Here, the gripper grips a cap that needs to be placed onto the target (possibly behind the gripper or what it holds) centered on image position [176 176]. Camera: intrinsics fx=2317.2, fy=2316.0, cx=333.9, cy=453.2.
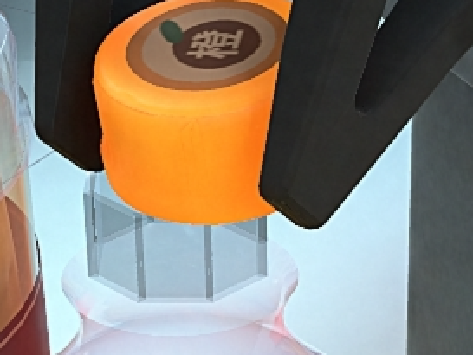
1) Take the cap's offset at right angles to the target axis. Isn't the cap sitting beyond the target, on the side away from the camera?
No
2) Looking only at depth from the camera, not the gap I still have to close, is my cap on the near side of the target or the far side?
It's on the near side.
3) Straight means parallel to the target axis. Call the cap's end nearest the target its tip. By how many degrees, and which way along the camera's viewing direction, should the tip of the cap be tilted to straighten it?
8° toward the camera
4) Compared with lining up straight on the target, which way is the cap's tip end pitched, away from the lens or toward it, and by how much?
Away from the lens, 8°
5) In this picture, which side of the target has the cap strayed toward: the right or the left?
It has strayed toward the right.
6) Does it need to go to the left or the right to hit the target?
left
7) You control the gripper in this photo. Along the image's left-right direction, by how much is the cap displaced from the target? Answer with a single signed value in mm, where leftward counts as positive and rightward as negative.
-6.6 mm
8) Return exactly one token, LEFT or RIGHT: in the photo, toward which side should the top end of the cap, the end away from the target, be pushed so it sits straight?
RIGHT
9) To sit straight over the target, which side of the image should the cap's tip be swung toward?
Left
